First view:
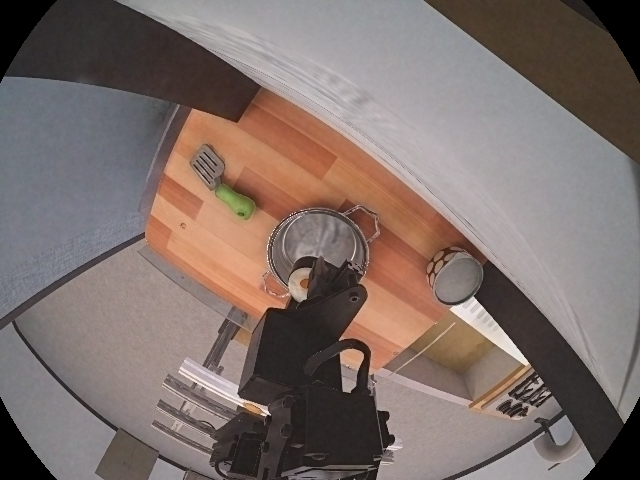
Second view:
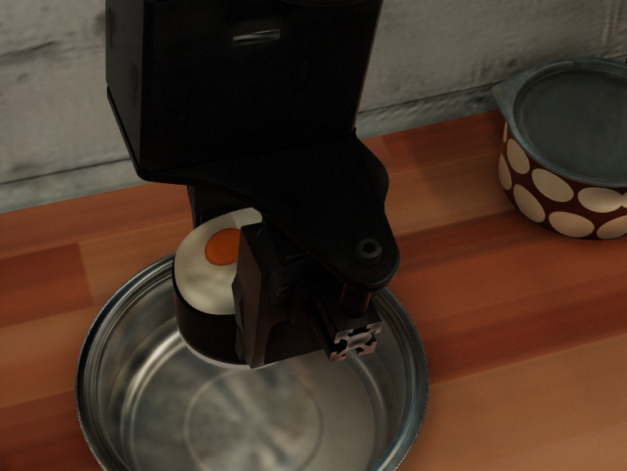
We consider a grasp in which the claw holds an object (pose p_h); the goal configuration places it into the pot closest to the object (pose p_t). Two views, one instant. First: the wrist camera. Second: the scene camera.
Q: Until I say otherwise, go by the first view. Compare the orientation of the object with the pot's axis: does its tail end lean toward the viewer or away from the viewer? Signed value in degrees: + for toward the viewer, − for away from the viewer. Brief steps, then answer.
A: If it were straight, the object would be seen about 30° from end-on
It's seen about 31° from end-on
Its tail end leans 31 - 30 = 1° away from the viewer, so its leading end points toward the viewer
Answer: -1
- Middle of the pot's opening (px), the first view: (317, 258)
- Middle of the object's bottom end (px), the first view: (314, 272)
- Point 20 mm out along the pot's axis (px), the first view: (315, 268)
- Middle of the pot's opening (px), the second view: (252, 370)
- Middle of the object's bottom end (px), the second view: (250, 316)
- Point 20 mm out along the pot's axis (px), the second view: (252, 328)
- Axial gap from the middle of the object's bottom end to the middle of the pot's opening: 26.4 mm
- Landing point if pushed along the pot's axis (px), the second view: (251, 371)
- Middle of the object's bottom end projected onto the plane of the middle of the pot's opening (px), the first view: (316, 258)
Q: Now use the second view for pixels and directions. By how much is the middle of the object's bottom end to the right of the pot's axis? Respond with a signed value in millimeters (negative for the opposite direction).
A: -0.4
